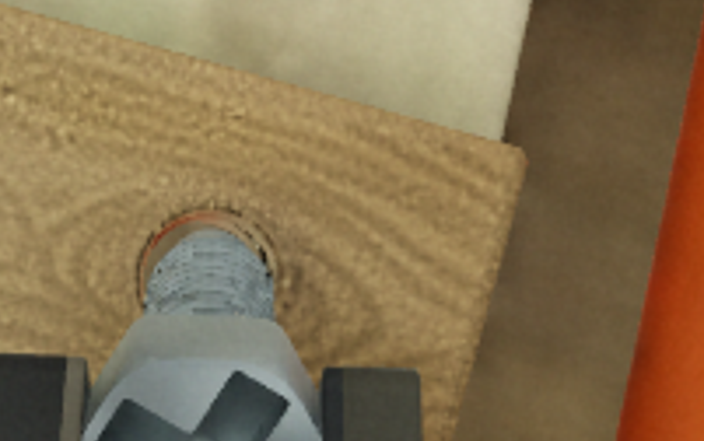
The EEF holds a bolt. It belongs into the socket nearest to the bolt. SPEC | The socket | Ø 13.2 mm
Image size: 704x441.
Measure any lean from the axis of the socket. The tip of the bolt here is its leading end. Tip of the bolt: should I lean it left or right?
Left.

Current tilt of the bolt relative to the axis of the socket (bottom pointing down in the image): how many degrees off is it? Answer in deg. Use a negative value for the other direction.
-19

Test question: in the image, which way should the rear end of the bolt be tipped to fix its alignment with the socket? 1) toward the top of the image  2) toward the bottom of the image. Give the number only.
1

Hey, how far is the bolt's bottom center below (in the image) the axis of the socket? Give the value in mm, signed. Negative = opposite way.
-0.4
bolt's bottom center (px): [211, 271]
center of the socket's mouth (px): [209, 279]
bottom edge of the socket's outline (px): [209, 349]
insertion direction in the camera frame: [-0.02, 0.01, 1.00]

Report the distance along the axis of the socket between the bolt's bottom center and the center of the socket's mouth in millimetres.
Can't tell exactly when looking along the axis: roughly 0 to 13 mm. A look from the side would help.
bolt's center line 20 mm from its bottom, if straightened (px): [215, 257]
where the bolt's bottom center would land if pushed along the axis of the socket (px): [210, 275]
